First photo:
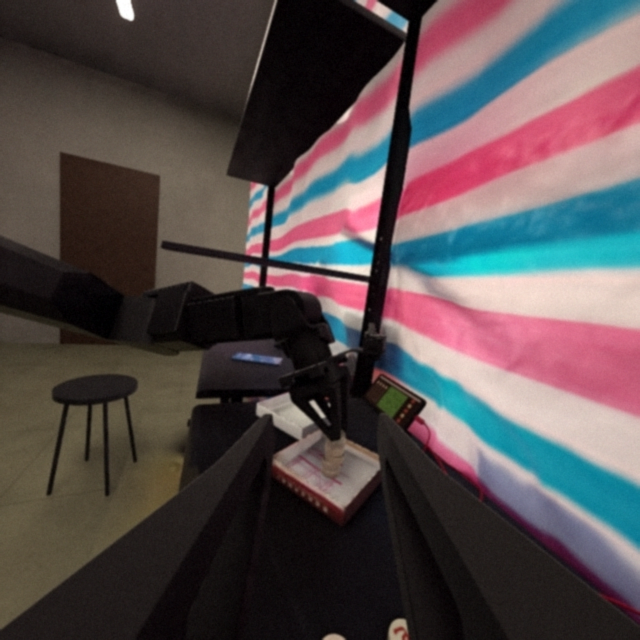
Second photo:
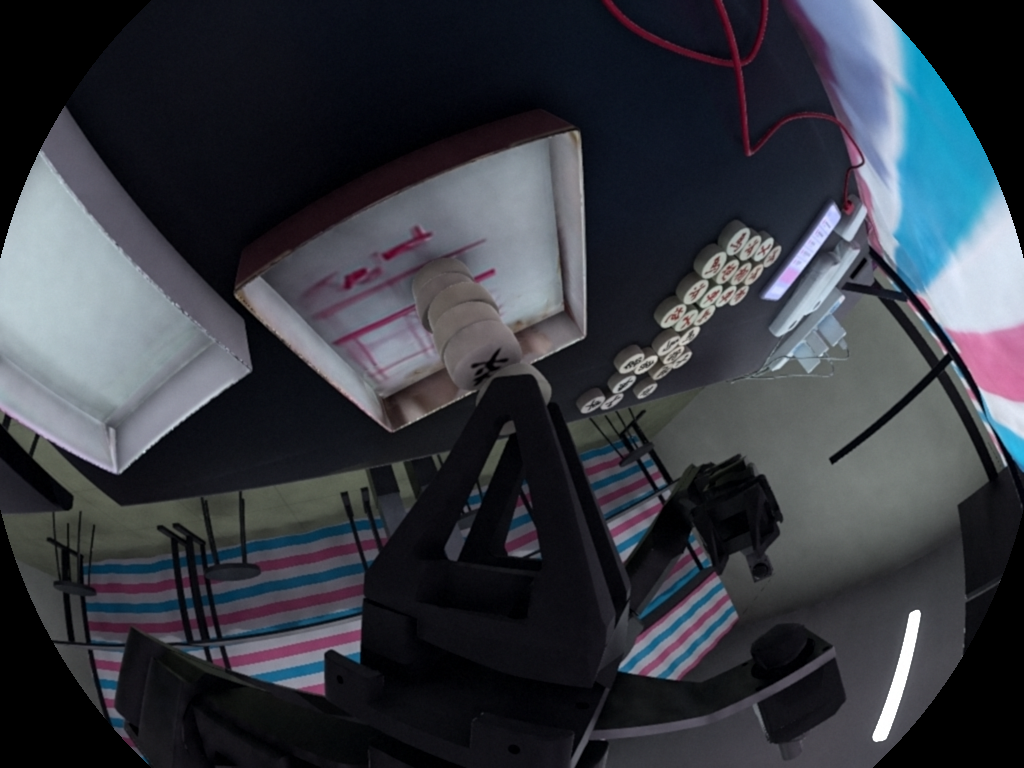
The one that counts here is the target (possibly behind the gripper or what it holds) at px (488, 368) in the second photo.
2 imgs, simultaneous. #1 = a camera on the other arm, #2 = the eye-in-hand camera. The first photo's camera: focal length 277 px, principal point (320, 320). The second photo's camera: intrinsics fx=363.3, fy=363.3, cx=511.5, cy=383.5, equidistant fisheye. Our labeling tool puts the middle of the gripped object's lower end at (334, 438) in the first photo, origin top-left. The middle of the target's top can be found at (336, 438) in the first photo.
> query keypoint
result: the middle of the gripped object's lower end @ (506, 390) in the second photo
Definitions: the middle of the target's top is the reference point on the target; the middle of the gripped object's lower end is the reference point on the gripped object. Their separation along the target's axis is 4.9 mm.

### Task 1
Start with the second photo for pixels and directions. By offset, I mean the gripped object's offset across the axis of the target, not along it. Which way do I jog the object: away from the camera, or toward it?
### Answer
toward
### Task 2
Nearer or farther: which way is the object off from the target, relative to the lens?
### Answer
Farther
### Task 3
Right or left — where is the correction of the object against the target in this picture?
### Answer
Left
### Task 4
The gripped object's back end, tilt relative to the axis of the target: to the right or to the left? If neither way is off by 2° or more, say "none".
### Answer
right
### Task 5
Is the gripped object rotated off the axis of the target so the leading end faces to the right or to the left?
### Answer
left
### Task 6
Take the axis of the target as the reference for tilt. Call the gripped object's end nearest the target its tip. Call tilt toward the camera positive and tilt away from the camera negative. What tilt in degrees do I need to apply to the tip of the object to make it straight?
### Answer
+5°
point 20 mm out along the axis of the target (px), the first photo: (338, 424)
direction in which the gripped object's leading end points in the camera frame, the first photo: [-0.30, 0.94, 0.15]
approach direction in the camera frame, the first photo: [-0.12, 0.98, 0.13]
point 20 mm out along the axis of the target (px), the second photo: (512, 415)
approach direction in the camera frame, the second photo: [-0.41, -0.77, 0.48]
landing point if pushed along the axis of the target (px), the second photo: (500, 380)
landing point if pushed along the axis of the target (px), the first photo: (333, 441)
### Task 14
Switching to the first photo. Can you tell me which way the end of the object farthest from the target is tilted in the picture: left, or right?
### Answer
Right
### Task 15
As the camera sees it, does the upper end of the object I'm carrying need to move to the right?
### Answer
No
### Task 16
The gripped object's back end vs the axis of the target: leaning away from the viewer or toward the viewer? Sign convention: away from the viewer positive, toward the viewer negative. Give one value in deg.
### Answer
0
